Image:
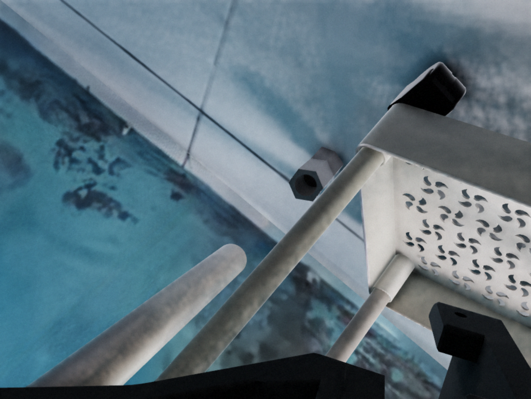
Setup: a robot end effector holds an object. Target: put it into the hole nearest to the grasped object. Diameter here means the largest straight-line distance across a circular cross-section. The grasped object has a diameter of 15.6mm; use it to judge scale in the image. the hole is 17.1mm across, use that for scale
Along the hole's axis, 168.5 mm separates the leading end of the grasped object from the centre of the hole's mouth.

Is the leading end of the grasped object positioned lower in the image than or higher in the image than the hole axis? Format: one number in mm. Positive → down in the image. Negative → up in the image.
0
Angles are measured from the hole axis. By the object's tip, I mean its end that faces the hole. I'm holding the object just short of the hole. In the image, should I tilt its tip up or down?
Up
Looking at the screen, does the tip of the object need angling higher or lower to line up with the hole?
Higher
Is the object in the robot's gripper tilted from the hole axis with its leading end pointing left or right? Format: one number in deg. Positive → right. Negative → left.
-3
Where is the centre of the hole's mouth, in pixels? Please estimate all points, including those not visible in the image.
(305, 185)
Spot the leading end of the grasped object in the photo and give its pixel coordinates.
(231, 258)
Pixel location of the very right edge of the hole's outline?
(316, 185)
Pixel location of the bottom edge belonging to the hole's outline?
(305, 196)
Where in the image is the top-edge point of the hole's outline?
(305, 174)
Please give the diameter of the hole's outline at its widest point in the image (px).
22 px
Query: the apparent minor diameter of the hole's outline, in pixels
21 px
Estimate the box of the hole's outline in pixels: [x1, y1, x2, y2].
[294, 174, 316, 196]
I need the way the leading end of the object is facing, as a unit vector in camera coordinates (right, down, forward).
[0.22, -0.13, 0.97]
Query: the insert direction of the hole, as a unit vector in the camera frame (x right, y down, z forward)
[0.28, -0.24, 0.93]
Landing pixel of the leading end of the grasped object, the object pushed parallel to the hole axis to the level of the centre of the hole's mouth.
(305, 185)
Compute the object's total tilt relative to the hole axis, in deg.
7°
